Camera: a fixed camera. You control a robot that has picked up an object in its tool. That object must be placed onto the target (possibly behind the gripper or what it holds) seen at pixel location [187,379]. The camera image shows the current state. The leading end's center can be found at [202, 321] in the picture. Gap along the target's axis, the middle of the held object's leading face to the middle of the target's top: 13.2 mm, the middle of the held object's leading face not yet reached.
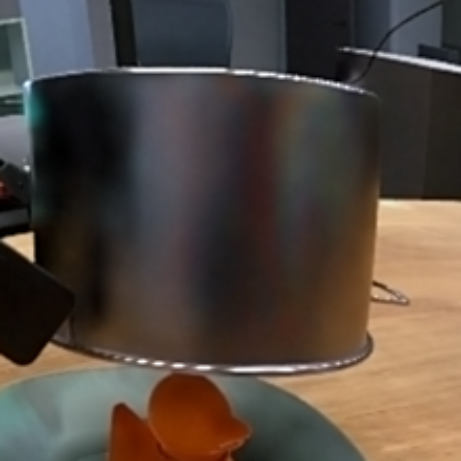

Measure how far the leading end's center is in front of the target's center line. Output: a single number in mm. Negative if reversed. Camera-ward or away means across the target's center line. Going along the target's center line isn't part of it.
-11
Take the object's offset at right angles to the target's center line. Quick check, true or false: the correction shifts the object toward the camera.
True
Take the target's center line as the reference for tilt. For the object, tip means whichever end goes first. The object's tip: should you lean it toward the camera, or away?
away
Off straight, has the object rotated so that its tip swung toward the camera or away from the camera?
Toward the camera
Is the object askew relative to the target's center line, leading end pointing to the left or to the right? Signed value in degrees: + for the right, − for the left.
-1
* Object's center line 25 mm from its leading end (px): [203, 235]
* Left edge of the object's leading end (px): [32, 316]
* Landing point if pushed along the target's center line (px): [201, 362]
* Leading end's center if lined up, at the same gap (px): [187, 336]
